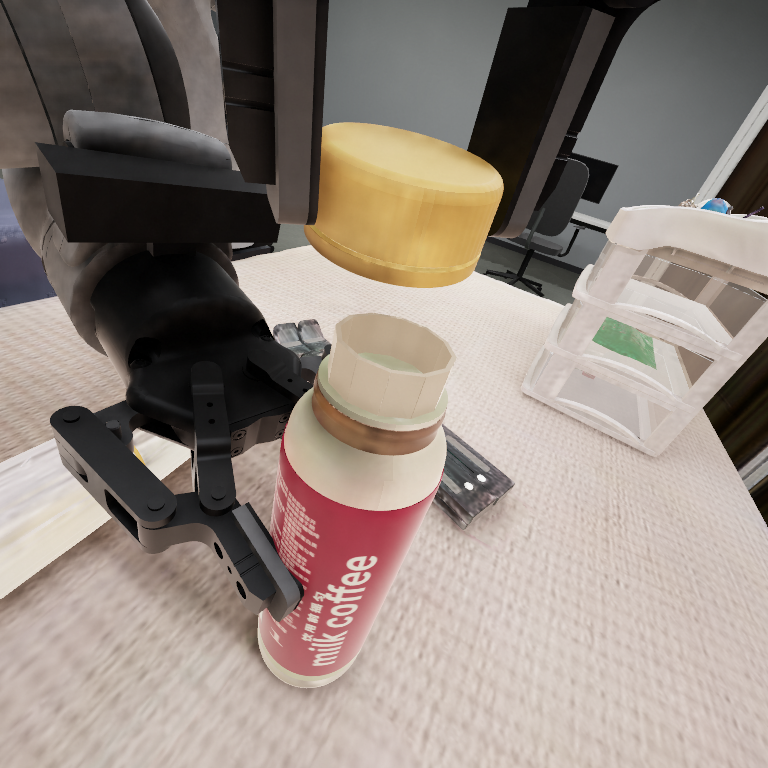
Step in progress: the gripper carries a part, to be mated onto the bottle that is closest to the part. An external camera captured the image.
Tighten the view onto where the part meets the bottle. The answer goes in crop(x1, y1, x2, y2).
crop(160, 120, 490, 450)
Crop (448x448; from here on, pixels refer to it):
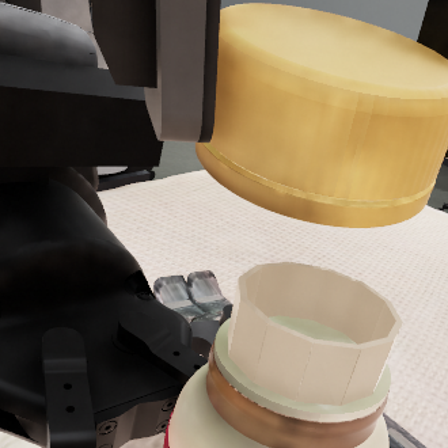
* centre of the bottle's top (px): (321, 299)
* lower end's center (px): (315, 163)
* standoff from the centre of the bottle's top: 25 mm
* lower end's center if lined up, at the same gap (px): (360, 174)
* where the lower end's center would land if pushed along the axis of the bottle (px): (282, 293)
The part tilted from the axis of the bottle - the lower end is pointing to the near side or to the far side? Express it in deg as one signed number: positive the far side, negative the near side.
11
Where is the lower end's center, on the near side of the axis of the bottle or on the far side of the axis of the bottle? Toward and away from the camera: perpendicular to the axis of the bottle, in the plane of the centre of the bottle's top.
near side
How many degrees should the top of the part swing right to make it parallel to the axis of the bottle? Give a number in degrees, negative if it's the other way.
1
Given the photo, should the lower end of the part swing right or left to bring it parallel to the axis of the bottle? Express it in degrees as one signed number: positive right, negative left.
-1
